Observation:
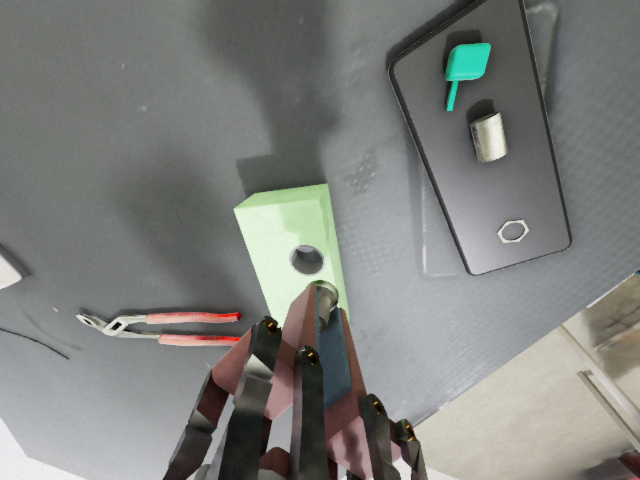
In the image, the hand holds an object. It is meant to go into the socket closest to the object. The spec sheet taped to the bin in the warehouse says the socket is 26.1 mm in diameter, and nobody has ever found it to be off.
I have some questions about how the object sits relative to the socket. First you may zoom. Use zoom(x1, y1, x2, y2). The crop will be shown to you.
zoom(280, 200, 410, 330)
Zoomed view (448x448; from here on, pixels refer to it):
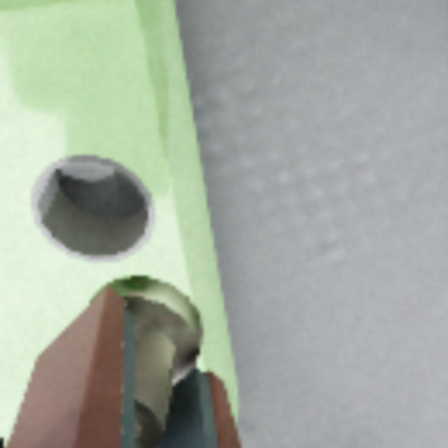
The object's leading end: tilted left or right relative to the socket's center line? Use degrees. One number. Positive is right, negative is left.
+1
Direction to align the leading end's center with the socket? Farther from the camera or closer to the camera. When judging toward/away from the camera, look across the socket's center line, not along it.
closer
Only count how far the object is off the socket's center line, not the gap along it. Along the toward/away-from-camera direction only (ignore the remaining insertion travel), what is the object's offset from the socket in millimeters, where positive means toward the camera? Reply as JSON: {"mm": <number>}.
{"mm": -2.1}
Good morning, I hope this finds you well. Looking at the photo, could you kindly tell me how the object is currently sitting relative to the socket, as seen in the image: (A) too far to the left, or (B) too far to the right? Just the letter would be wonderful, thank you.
B
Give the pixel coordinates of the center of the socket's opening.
(92, 210)
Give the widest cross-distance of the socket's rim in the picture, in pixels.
115 px
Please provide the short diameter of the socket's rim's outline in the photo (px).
92 px
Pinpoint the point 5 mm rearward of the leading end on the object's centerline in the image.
(140, 340)
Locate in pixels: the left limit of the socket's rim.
(37, 193)
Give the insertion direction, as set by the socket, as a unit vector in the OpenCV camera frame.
[0.17, -0.47, 0.87]
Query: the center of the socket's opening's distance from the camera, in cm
19.3 cm
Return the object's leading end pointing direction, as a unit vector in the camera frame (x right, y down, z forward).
[0.19, -0.46, 0.87]
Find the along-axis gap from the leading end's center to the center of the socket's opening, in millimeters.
28.7 mm
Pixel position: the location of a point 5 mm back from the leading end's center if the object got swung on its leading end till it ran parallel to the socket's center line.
(140, 340)
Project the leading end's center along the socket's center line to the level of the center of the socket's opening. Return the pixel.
(164, 241)
